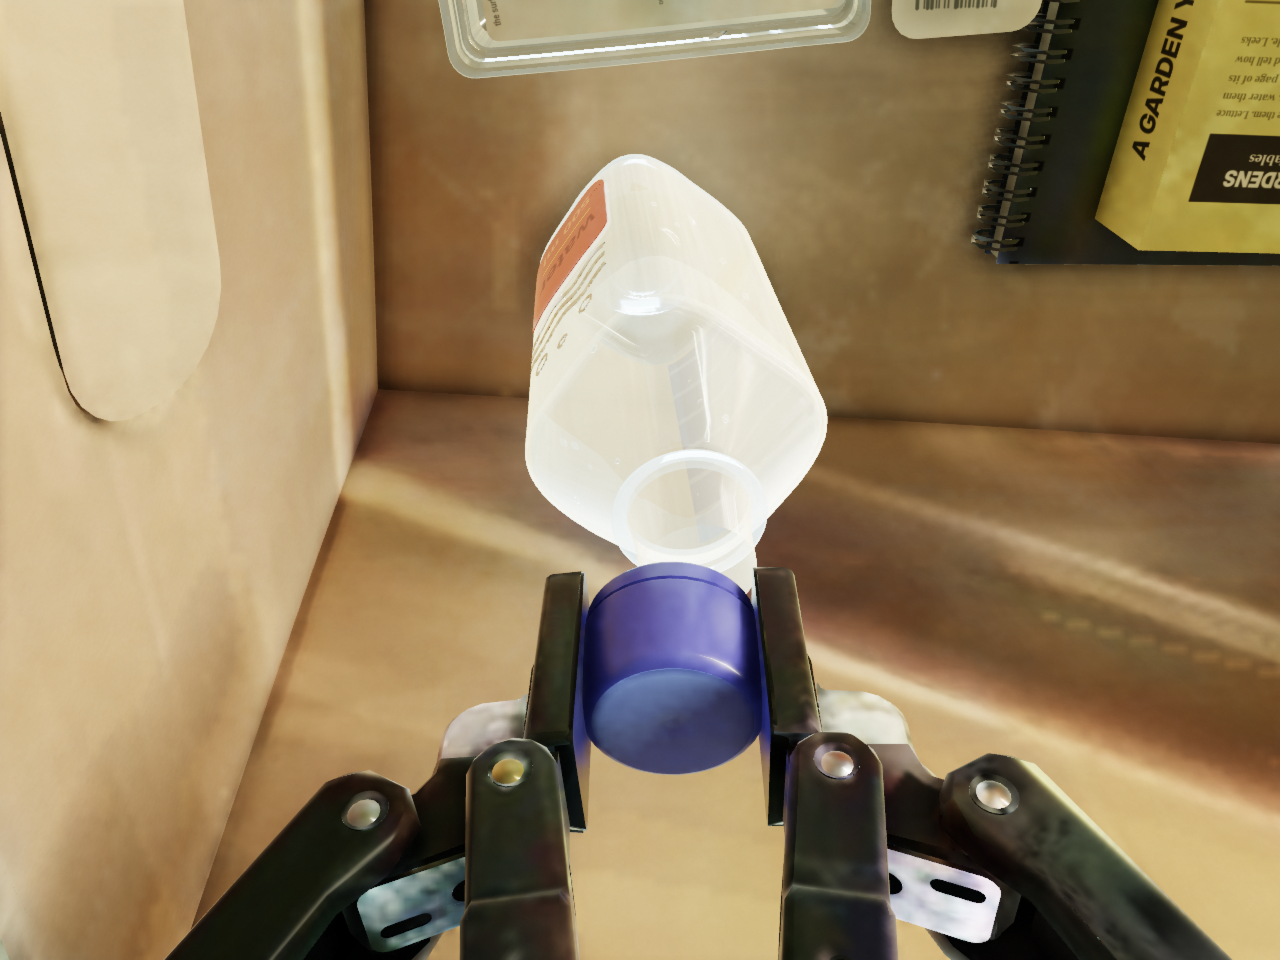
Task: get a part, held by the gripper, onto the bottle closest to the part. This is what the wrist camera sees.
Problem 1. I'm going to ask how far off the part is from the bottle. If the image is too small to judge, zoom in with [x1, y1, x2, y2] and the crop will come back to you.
[480, 400, 890, 810]
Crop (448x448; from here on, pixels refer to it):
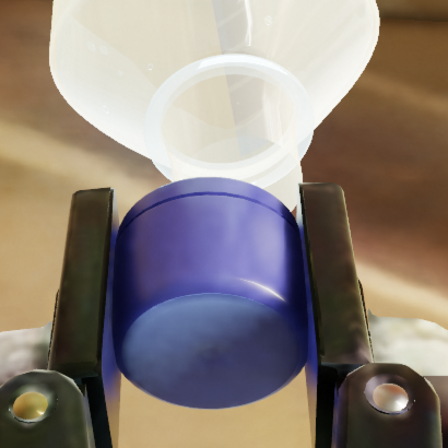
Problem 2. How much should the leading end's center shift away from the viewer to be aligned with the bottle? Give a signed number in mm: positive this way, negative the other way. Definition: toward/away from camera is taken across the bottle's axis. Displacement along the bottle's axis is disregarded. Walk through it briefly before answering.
Leading end at (208, 242), bottle at (239, 188)
Gap along the axis ≈ 22.6 mm
Pushed straight on, it lands at (197, 155)
Its miss has a component of 39.0 px toward the viewer
Scale that way ≈ 4.43 px/mm
Offset = 39.0 / 4.43 = 8.8 mm
Answer: 8.8
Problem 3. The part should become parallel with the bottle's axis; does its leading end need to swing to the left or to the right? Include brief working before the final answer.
Leading end at (208, 242)
20 mm back along its center line: (210, 343)
If it were straight, that would be at (221, 337)
The difference has a component of 11.4 px to the left
At about 7.05 px/mm, that's 11.4 / 7.05 = 1.6 mm
Its rear end leans asin(1.6 / 20) = 5° that way, so its leading end points to the right
Answer: left
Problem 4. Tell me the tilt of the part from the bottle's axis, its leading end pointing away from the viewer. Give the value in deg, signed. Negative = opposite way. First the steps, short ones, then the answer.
If it were straight, the part would be seen about 42° from end-on
It's seen about 45° from end-on
Its rear end leans 45 - 42 = 3° away from the viewer, so its leading end points toward the viewer
Answer: -3
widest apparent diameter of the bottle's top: 129 px
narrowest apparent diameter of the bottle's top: 98 px
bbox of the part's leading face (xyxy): [116, 173, 301, 305]
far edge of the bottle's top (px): (246, 236)
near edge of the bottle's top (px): (232, 137)
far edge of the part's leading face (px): (219, 305)
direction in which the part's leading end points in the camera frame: [0.01, -0.60, 0.80]
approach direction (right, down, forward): [-0.06, -0.55, 0.83]
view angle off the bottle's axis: 40°
